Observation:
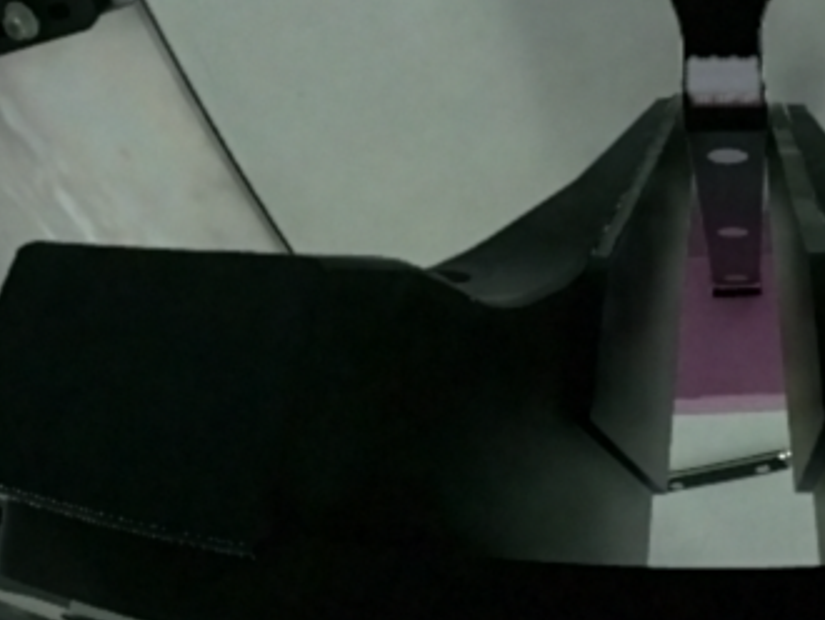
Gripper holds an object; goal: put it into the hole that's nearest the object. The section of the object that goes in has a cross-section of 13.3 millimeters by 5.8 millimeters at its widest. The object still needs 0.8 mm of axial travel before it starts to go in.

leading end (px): (736, 277)
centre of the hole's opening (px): (735, 284)
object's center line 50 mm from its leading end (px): (733, 229)
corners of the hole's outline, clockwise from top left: (708, 272), (761, 270), (763, 295), (709, 298)
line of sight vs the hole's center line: 15°
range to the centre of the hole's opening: 24.6 cm
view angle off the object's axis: 12°
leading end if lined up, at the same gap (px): (735, 283)
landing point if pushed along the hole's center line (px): (736, 278)
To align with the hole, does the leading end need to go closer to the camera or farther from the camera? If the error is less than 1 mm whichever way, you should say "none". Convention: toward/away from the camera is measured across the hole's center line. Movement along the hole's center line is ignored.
closer
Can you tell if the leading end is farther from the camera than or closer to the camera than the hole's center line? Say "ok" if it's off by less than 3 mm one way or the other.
ok
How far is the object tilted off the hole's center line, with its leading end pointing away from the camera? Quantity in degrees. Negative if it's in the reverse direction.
3
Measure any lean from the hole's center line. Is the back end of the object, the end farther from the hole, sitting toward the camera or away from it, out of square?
Toward the camera
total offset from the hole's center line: 1.8 mm
